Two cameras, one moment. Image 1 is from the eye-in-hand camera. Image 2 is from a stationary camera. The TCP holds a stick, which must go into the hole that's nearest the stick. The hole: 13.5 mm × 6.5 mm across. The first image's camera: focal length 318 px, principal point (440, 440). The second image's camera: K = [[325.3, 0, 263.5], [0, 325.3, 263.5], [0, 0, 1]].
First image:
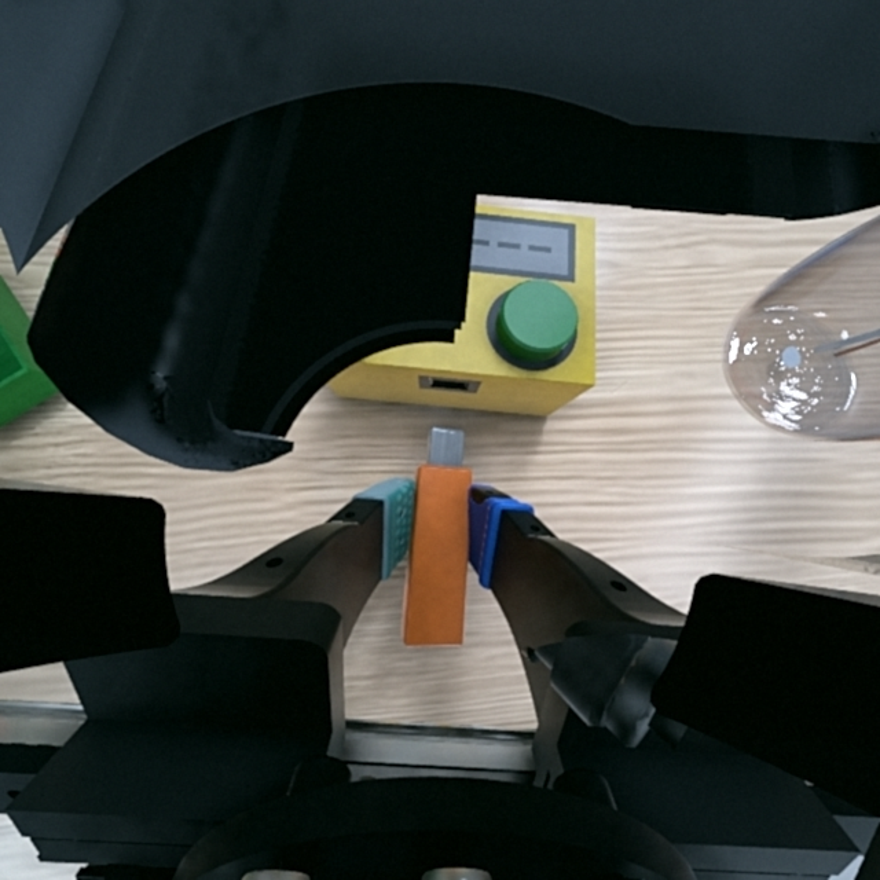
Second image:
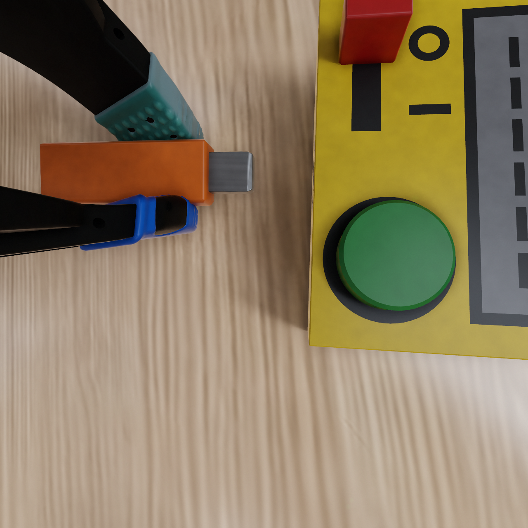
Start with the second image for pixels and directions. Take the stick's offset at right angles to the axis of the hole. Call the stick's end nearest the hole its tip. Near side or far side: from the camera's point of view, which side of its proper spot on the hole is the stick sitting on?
Near side

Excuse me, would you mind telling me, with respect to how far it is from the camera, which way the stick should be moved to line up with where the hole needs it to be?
Farther from the camera

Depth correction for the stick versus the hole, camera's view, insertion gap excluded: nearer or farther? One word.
farther

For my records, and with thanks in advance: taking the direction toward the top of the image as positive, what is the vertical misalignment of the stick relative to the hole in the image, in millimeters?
+1.4 mm
